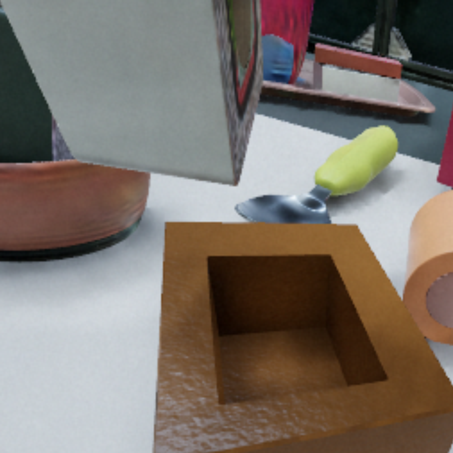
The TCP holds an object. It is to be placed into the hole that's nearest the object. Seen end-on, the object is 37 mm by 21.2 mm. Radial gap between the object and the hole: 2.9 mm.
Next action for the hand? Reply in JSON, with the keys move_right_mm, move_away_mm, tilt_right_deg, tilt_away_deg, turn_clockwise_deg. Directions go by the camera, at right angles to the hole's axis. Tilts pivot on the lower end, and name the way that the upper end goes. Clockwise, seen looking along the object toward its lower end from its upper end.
{"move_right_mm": 14.2, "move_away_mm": -21.0, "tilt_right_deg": 1, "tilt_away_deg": 15, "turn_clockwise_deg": -14}
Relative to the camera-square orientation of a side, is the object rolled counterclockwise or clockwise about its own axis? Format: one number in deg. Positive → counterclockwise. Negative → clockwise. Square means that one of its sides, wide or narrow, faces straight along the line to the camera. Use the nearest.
-17
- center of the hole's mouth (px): (288,311)
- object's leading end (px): (187,117)
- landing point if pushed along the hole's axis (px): (208,255)
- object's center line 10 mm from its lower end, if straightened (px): (176,45)
